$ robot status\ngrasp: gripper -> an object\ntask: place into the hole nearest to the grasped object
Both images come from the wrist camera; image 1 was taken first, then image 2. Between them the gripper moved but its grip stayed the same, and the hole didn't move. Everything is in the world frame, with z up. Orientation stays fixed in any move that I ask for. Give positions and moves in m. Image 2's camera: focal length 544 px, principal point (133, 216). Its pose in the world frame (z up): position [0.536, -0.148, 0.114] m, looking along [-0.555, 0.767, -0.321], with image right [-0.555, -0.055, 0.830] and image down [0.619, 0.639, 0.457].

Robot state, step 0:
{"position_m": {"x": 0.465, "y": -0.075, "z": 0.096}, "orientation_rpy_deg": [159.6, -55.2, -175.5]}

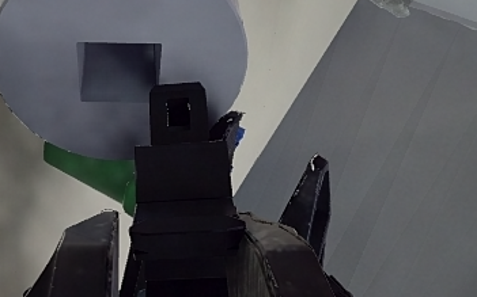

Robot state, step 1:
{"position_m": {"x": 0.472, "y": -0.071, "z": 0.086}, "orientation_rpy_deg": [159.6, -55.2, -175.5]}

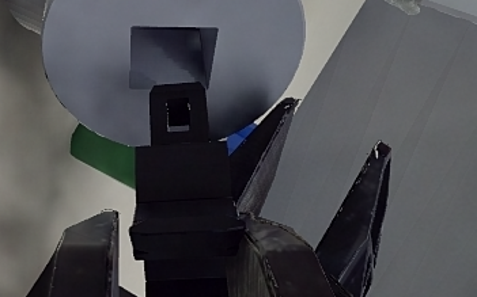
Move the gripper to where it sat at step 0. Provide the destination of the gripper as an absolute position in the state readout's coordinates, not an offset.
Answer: {"x": 0.465, "y": -0.075, "z": 0.096}
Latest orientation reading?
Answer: [159.6, -55.2, -175.5]
